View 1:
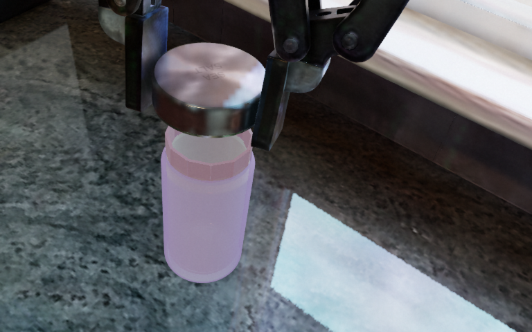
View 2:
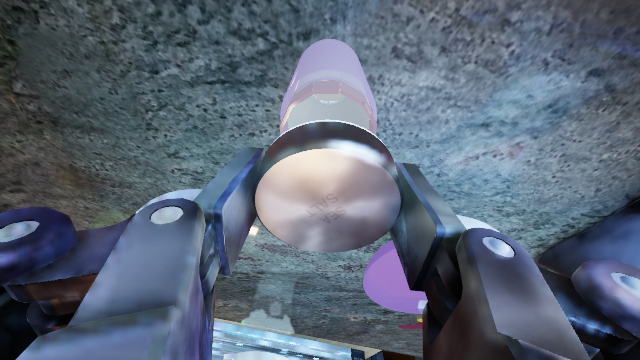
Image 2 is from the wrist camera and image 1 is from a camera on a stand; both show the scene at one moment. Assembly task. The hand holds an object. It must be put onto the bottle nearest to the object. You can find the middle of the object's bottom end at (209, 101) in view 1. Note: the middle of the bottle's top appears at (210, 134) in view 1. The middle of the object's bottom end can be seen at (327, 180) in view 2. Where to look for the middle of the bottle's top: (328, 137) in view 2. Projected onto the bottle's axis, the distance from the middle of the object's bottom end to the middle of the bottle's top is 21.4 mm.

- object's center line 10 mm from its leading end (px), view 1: (210, 80)
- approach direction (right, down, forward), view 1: [-0.12, 0.70, 0.70]
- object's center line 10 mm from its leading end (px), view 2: (327, 201)
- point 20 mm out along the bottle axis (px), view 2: (327, 167)
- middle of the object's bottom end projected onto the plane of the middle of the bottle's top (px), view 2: (327, 147)
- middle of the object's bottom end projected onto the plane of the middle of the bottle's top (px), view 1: (207, 140)

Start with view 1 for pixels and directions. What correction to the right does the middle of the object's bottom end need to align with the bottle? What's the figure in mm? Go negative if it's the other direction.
1.1

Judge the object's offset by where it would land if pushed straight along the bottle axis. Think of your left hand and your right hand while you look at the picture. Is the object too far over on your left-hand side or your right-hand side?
It's too far over on the left-hand side.

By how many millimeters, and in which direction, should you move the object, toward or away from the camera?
4.5 mm away from the camera

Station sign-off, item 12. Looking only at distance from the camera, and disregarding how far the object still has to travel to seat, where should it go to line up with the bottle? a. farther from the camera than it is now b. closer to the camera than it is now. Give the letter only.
a

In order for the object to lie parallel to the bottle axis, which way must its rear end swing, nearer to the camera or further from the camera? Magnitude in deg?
0°
